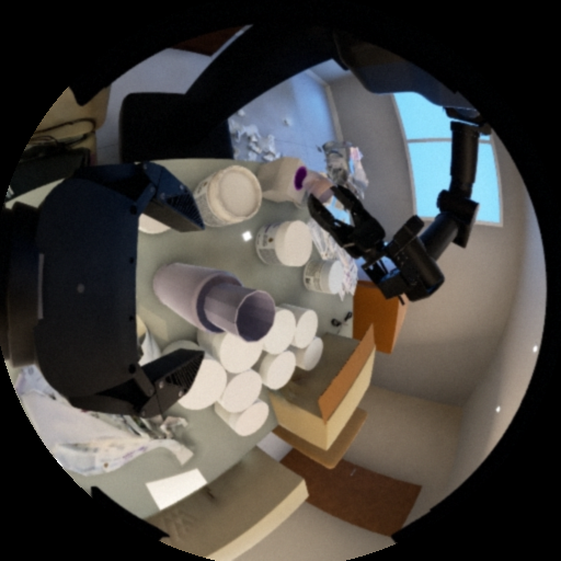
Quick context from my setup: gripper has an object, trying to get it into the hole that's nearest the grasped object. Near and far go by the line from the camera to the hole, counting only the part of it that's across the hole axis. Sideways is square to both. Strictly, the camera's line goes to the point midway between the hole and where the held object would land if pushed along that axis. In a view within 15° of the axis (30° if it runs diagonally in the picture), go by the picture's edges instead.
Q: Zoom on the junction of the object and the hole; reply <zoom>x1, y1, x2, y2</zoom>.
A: <zoom>260, 120, 370, 230</zoom>
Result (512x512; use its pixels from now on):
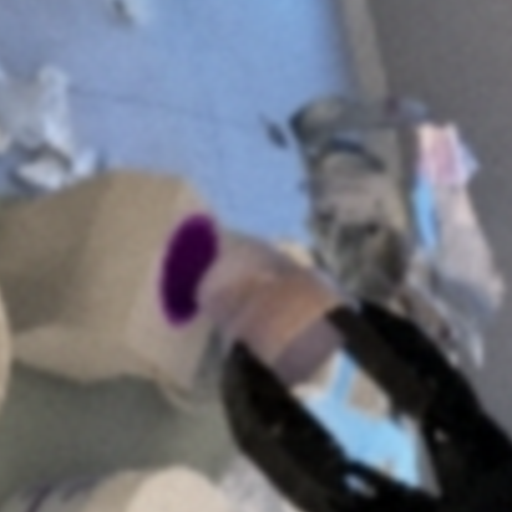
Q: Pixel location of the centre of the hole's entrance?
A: (190, 270)
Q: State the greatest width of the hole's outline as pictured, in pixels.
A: 96 px
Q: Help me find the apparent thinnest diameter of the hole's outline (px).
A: 45 px
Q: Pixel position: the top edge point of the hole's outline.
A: (200, 223)
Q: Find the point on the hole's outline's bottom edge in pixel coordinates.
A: (179, 317)
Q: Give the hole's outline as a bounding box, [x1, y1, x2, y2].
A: [164, 222, 213, 317]
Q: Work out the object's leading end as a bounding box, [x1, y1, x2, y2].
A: [193, 235, 265, 306]
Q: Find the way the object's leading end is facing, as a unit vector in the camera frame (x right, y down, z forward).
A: [-0.61, -0.78, 0.14]
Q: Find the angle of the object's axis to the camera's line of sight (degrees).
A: 65°
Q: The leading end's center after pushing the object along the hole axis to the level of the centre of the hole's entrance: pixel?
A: (195, 263)
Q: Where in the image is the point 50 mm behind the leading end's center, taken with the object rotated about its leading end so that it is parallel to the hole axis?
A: (328, 297)
